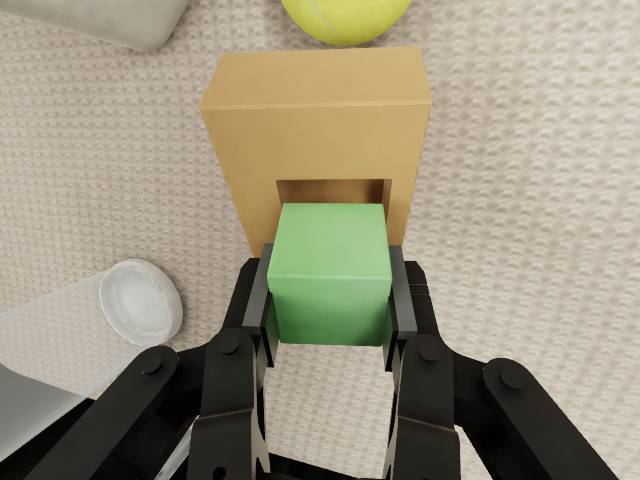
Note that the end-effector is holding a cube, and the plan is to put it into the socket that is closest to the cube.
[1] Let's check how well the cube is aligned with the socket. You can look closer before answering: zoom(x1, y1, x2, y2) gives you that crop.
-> zoom(210, 110, 450, 350)
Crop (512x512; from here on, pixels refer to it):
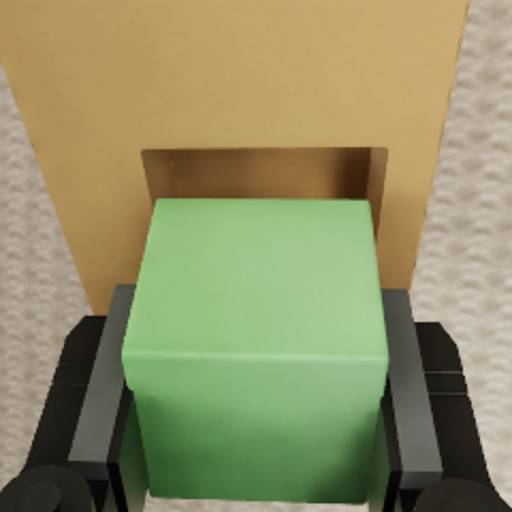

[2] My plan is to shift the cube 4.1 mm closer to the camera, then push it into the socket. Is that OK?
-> No. Swing the cube's back end 10 degrees farther from the camera, pivoting on its leading end. Then make that move, and slide it straight in.

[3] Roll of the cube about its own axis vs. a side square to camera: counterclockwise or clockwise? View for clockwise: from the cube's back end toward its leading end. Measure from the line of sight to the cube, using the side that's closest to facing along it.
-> counterclockwise

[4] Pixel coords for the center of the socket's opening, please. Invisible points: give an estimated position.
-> [266, 230]

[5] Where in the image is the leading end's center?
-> [262, 276]

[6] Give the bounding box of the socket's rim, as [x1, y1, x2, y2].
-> [139, 146, 389, 296]

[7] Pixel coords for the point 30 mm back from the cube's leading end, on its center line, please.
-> [256, 406]

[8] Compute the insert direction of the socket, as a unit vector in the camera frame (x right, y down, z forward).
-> [0.05, -0.79, 0.61]

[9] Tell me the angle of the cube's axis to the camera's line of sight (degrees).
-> 42 degrees

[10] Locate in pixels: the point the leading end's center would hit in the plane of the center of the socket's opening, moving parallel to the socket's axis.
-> [263, 244]

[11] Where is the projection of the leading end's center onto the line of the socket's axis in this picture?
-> [265, 262]
